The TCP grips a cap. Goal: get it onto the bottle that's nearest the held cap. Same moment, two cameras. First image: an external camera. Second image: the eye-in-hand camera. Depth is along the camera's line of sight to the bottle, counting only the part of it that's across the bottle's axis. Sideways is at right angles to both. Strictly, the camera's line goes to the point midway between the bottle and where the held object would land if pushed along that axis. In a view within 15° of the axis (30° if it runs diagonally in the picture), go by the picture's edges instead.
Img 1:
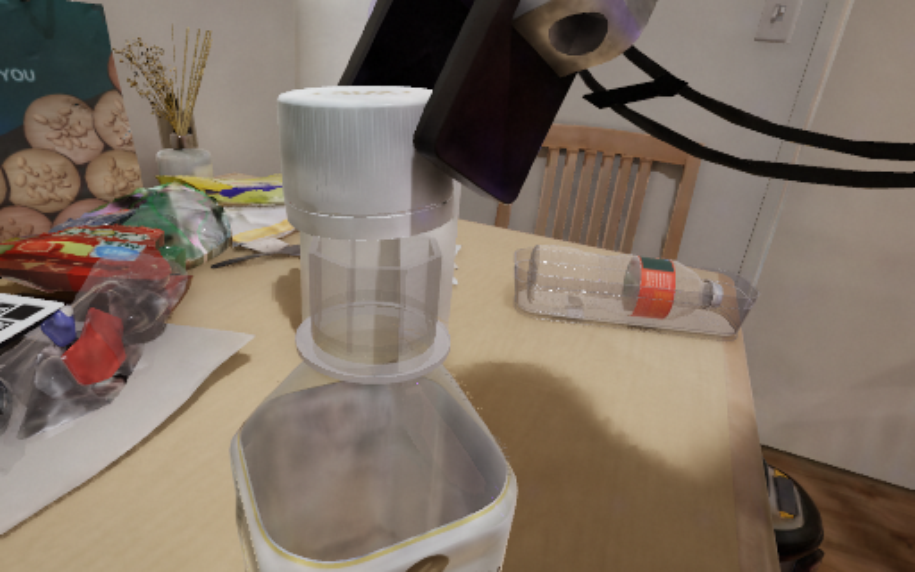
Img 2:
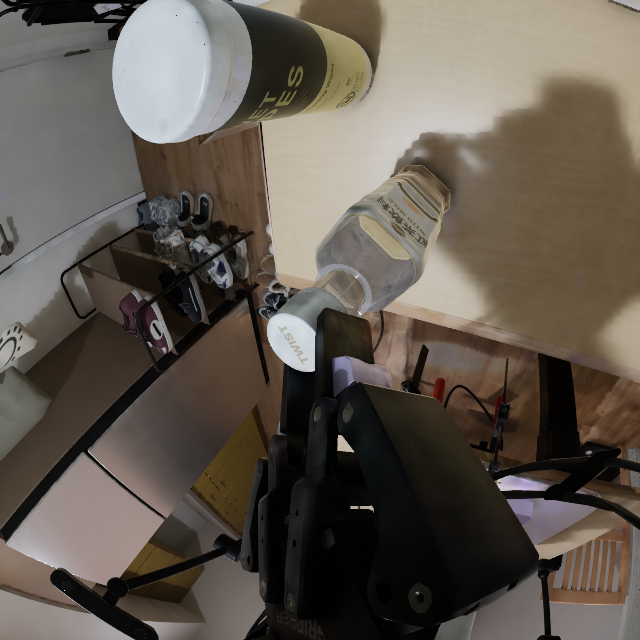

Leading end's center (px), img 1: [372, 211]
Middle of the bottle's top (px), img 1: [376, 245]
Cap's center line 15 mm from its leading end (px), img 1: [366, 131]
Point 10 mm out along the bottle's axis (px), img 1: [378, 195]
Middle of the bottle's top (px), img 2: [325, 313]
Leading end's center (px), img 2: [320, 318]
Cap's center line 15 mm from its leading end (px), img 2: [302, 336]
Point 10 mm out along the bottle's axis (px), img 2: [315, 325]
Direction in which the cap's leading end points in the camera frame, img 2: [0.51, -0.50, 0.70]
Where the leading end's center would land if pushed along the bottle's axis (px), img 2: [326, 311]
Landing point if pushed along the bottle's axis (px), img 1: [371, 242]
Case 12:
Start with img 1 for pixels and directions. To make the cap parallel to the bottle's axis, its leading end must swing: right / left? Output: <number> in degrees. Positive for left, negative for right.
5
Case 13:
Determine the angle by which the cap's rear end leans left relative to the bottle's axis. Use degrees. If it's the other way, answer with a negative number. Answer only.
5
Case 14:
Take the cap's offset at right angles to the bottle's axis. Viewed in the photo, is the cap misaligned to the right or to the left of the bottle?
Left
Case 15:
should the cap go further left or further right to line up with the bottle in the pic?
further right
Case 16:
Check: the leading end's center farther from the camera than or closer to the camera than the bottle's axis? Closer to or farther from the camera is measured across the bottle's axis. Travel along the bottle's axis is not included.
Farther
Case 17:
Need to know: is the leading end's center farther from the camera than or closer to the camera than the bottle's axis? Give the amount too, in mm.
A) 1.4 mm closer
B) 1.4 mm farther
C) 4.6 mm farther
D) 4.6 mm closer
B
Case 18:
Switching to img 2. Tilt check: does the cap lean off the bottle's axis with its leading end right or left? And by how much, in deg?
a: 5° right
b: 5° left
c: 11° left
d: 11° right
a
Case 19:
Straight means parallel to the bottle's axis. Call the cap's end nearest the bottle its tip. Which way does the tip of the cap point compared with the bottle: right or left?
Right
